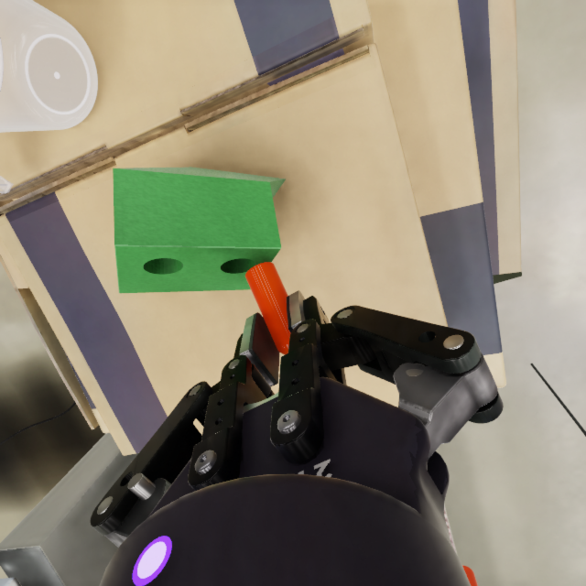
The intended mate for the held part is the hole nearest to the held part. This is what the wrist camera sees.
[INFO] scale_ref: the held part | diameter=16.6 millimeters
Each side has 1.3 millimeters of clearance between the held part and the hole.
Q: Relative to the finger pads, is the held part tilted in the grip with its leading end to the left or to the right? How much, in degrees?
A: 0 degrees

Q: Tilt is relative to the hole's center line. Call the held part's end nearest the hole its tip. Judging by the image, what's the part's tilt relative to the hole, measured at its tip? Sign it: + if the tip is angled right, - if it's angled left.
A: -14°

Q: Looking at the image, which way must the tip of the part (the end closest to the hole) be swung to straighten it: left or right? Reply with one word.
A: right

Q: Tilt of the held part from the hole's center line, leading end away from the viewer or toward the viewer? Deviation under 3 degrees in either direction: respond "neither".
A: neither

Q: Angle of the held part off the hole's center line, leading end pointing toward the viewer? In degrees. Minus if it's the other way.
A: -1

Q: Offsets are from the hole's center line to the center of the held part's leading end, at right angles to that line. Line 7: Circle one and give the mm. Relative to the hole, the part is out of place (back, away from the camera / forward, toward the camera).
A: Forward, toward the camera, 5.1 mm

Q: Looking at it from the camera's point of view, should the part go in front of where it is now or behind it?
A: behind
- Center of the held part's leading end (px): (259, 270)
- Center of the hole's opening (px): (238, 266)
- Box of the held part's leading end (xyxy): [244, 261, 273, 278]
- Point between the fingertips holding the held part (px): (282, 317)
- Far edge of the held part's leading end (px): (260, 276)
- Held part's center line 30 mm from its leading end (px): (281, 319)
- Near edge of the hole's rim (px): (236, 258)
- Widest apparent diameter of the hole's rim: 36 px
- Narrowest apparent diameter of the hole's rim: 14 px
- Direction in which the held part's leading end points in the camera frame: [-0.40, -0.86, 0.31]
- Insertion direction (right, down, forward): [-0.17, -0.93, 0.32]
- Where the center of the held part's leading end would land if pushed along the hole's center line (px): (257, 259)
